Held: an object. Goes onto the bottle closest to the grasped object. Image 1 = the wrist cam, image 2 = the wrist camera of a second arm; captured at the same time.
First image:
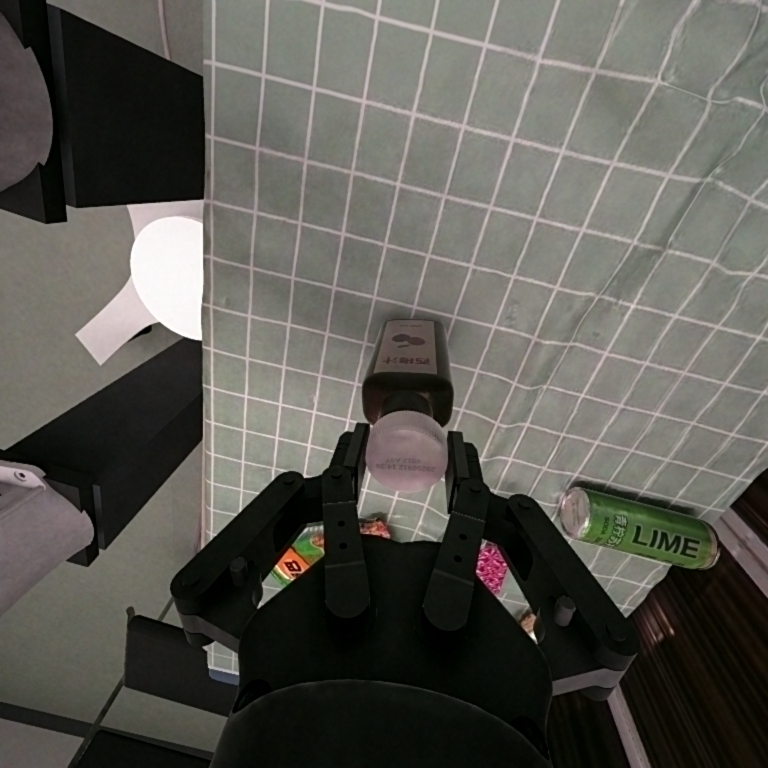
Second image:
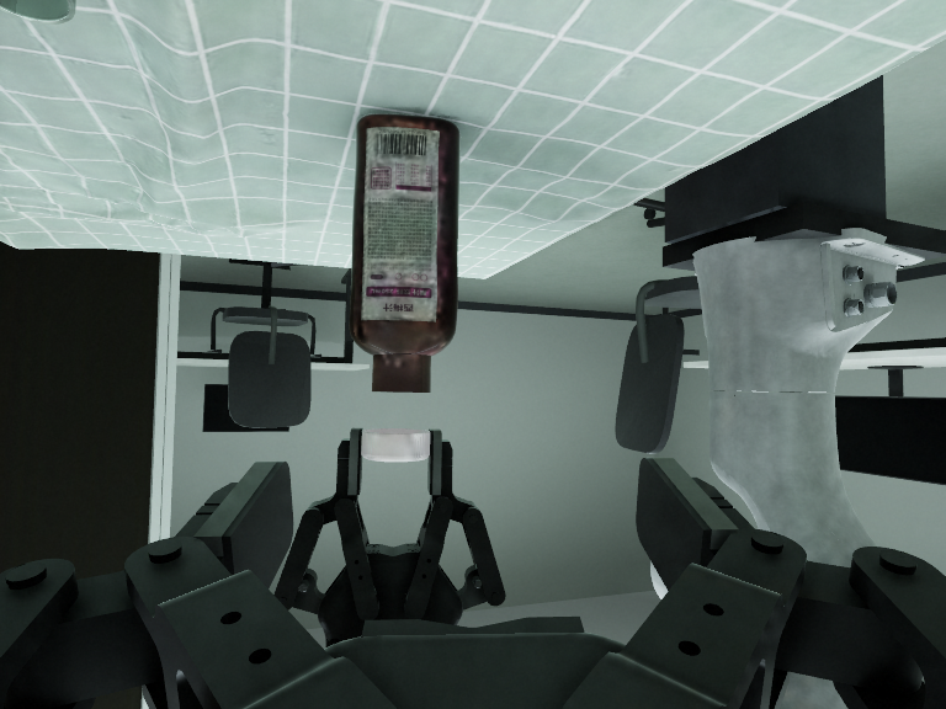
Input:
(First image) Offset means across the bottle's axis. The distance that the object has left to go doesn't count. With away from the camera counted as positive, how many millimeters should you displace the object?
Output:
10 mm

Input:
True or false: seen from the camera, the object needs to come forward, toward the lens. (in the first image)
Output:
False

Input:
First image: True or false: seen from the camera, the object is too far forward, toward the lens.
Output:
True

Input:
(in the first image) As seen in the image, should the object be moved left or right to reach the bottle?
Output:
Left

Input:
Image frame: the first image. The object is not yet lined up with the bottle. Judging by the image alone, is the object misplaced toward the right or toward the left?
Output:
Toward the right

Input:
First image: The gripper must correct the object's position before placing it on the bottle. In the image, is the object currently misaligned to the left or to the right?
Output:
To the right
